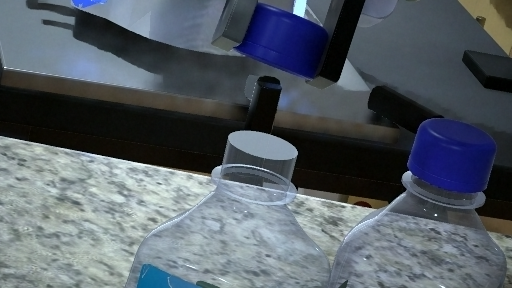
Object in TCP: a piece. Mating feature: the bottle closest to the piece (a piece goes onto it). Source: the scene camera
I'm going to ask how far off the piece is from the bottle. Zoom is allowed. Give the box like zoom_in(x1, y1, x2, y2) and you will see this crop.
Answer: zoom_in(150, 0, 380, 230)
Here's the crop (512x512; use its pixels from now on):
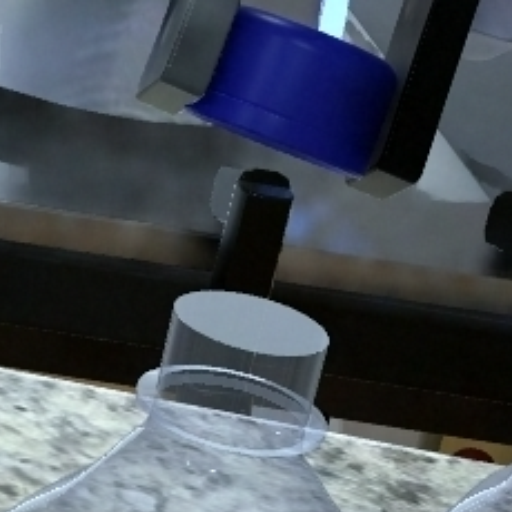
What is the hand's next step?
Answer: Tilt the piece's top 7° to the left and 19° toward the viewer, pivoting on its lower end. Shift the piece 0.4 cm to the right and 0.8 cm toward the viewer. Then push it straight on.
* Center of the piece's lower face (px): (270, 144)
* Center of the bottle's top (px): (251, 322)
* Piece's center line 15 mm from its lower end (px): (305, 54)
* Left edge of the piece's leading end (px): (177, 107)
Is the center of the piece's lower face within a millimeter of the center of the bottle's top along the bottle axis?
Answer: No
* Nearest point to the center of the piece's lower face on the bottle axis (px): (291, 165)
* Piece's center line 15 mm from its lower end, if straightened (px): (292, 53)
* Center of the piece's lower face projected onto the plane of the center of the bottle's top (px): (231, 299)
